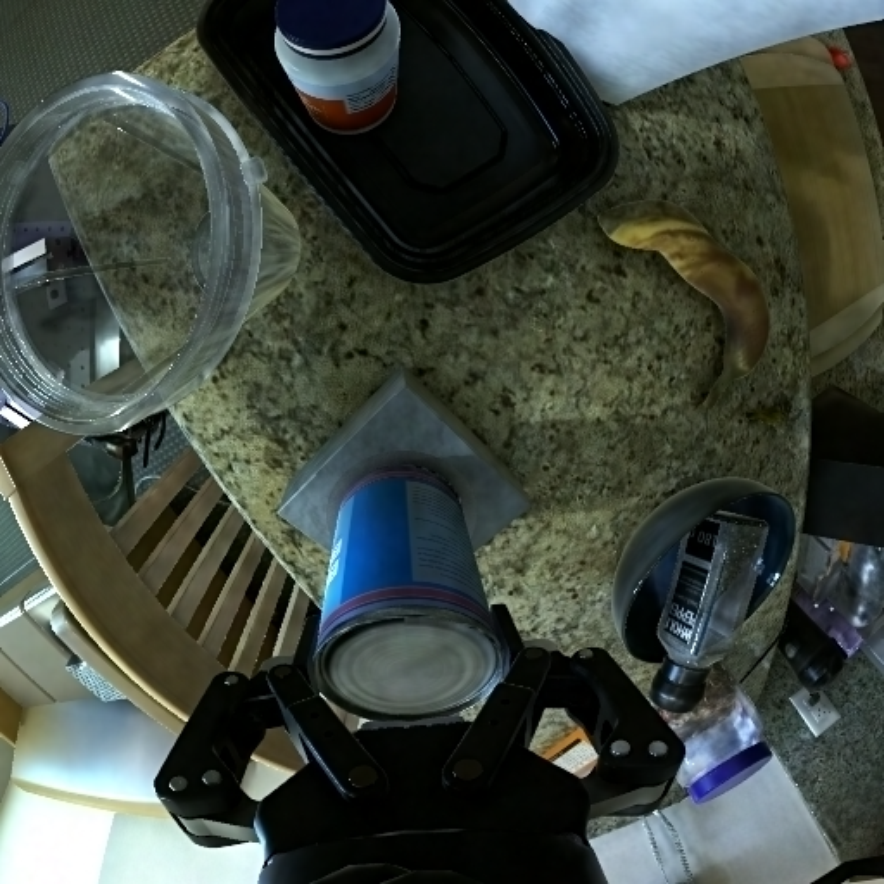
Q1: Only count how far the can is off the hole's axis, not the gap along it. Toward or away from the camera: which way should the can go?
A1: Away from the camera

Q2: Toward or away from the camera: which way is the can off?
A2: Toward the camera

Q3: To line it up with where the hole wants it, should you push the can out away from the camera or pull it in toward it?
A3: Push out
